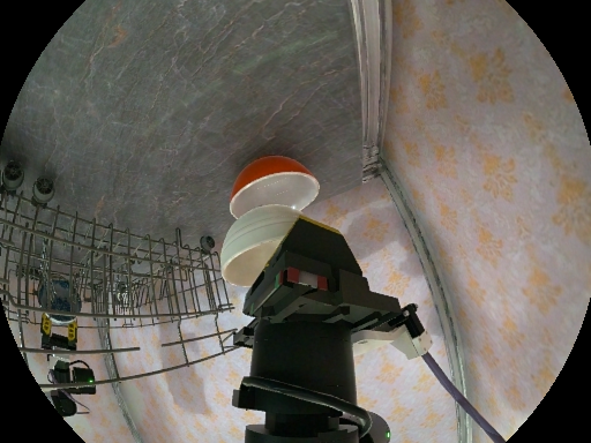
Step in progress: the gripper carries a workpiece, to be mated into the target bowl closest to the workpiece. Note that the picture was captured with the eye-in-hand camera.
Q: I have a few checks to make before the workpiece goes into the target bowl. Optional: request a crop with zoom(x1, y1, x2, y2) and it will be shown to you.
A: zoom(100, 100, 350, 350)
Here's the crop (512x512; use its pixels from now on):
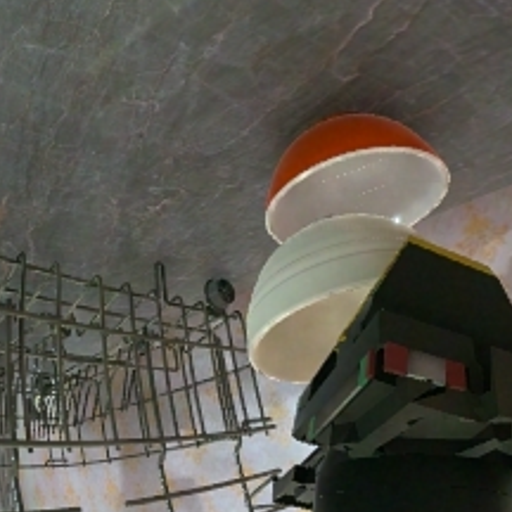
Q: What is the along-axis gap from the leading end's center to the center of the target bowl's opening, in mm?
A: 22.2 mm
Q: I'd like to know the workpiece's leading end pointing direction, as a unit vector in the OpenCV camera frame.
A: [-0.29, -0.80, 0.53]
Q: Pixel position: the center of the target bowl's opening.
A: [360, 208]
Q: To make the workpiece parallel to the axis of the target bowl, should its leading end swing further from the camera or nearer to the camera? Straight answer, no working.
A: nearer
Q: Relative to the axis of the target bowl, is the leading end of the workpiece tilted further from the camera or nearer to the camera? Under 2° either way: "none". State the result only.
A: further
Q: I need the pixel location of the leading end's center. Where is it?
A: [335, 241]
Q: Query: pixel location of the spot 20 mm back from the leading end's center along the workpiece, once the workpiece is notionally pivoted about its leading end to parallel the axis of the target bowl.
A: [344, 273]
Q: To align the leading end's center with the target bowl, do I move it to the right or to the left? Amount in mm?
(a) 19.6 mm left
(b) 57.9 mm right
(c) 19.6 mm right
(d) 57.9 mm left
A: c
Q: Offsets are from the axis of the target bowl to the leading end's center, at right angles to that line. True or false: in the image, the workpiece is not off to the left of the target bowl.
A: False
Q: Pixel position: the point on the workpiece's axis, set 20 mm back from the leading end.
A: [343, 270]
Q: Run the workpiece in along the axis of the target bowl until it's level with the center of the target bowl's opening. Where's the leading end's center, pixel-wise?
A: [327, 208]
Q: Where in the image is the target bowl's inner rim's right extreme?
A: [446, 185]
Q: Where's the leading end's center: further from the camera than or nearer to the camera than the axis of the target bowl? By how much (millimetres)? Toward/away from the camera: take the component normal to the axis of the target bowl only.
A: Unclear from this view: probably between 16.0 mm nearer and 3.0 mm nearer. A closer look or another angle would help.
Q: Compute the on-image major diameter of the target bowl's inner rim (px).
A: 180 px
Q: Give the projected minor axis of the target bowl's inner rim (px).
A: 86 px
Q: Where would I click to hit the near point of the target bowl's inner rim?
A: [350, 158]
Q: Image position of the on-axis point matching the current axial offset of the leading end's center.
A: [370, 240]
